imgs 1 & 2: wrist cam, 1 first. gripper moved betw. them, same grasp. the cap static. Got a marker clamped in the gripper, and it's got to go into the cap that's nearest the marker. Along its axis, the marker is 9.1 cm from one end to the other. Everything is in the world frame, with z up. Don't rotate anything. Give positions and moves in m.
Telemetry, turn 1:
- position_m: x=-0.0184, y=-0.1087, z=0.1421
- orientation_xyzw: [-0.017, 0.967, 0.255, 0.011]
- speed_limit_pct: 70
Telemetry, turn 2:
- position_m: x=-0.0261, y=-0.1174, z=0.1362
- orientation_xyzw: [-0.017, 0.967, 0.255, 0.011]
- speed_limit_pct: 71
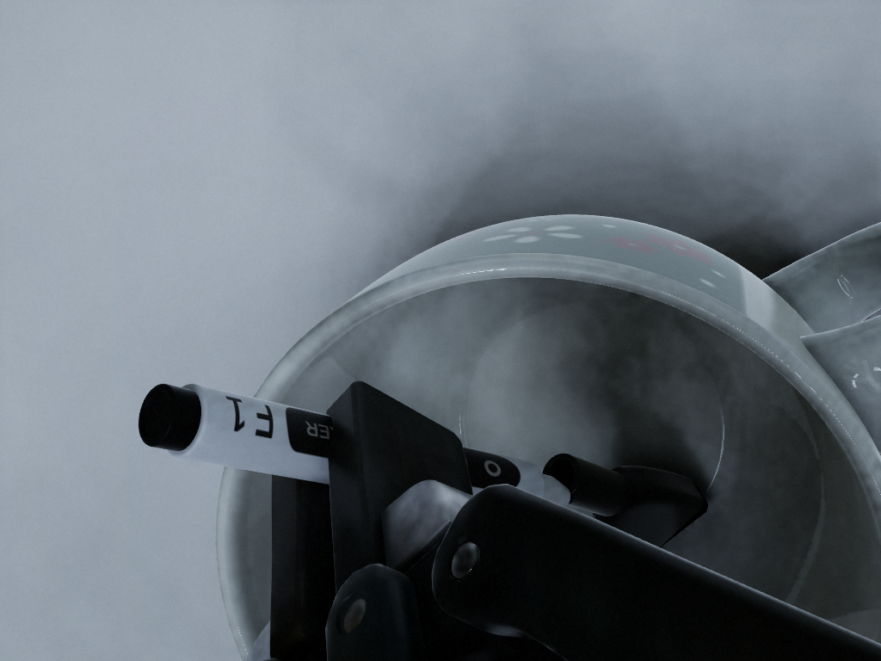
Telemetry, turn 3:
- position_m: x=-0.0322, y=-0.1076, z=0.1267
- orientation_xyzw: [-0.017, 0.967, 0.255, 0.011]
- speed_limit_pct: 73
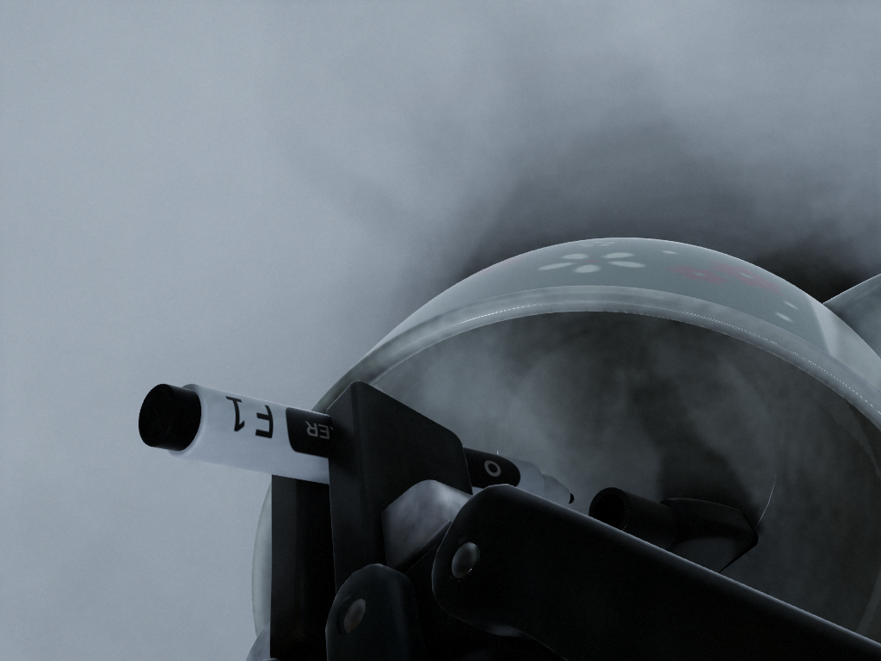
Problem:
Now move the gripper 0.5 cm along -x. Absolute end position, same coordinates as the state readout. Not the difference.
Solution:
x=-0.0372, y=-0.1076, z=0.1267

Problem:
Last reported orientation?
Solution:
[-0.017, 0.967, 0.255, 0.011]
